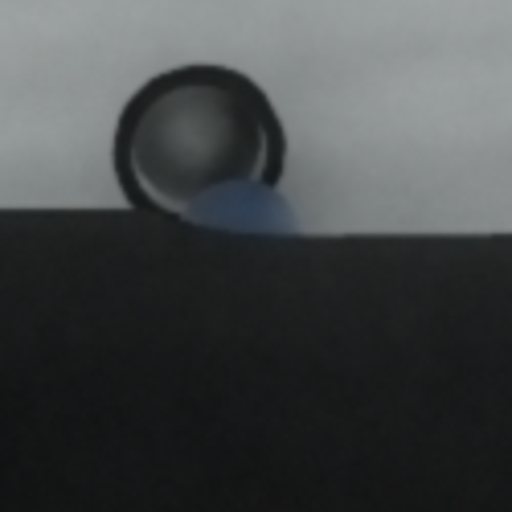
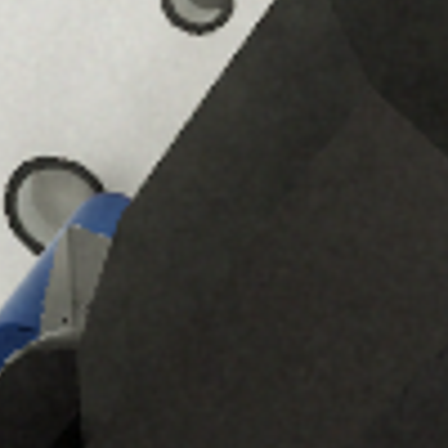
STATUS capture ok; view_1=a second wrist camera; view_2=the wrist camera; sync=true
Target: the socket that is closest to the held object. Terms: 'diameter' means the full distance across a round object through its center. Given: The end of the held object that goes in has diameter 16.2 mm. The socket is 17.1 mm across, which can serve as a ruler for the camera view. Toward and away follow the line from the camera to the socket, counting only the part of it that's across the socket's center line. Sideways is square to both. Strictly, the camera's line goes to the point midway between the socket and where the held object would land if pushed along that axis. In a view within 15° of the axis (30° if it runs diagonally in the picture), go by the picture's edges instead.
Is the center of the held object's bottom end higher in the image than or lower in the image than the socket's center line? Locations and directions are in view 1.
lower

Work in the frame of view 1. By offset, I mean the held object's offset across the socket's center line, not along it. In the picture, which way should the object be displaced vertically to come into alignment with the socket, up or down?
Up

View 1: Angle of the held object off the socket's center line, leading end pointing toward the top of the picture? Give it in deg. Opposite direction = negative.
+0.4
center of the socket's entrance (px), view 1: (198, 152)
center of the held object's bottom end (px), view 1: (239, 240)
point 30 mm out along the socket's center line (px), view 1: (209, 208)
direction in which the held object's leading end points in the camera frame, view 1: [-0.09, -0.21, 0.97]
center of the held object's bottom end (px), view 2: (114, 231)
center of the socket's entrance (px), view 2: (58, 211)
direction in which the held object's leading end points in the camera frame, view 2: [0.27, -0.47, 0.84]
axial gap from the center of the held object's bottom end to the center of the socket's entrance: 0.30 cm
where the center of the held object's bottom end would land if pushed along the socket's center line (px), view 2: (119, 225)
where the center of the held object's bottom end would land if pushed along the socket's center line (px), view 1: (238, 234)
